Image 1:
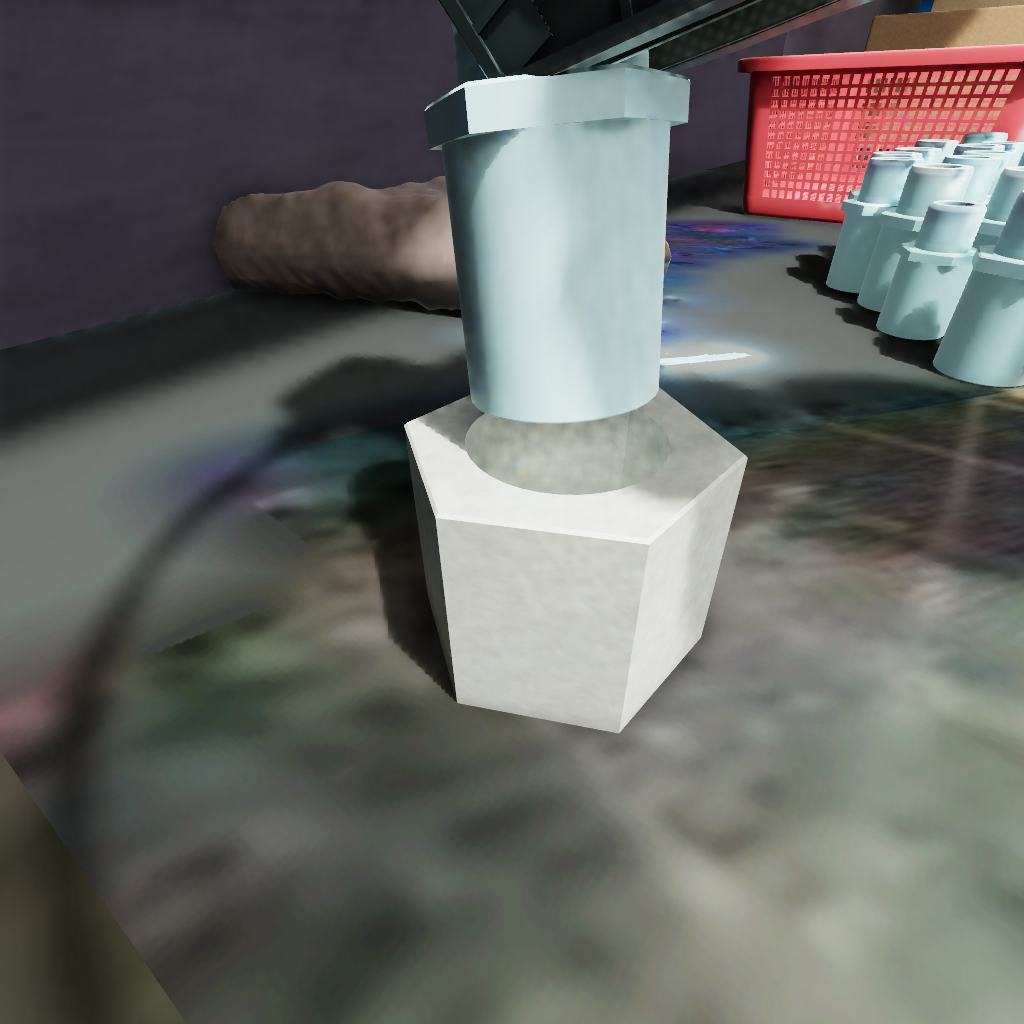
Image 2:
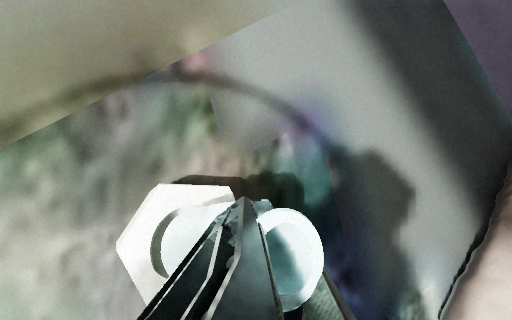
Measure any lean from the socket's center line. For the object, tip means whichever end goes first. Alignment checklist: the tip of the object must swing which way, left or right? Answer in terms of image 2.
right

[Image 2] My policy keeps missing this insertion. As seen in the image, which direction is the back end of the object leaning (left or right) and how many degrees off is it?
Right, 8 degrees

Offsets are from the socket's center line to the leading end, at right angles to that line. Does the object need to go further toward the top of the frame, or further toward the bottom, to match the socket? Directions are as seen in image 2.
Further toward the bottom

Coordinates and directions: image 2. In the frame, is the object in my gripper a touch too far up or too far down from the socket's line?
up

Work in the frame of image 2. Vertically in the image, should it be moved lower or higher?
Lower
